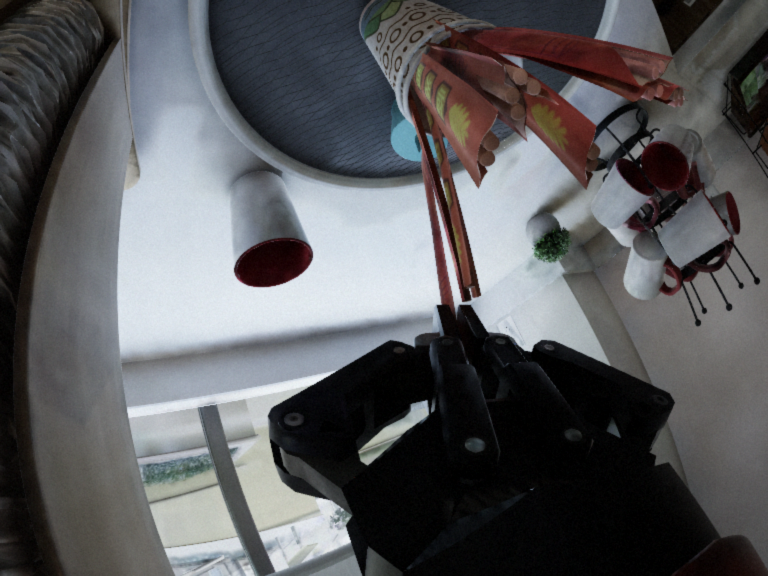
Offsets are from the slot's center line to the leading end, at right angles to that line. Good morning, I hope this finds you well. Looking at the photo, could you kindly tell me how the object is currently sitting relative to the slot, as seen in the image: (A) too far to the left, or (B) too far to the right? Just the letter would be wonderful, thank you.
B

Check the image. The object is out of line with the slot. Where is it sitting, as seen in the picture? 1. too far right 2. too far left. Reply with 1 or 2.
1

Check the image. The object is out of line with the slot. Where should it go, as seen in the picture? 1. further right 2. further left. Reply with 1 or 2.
2

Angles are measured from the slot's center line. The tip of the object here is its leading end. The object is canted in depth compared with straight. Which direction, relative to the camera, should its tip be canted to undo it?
Toward the camera

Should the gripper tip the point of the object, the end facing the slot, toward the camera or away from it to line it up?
Toward the camera

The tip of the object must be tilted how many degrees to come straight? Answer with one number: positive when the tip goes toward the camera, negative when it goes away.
+13.2°

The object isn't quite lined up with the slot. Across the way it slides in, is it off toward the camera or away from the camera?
away

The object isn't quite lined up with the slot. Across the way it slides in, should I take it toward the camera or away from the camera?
toward

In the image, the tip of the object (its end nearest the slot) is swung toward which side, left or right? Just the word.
left

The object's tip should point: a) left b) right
b
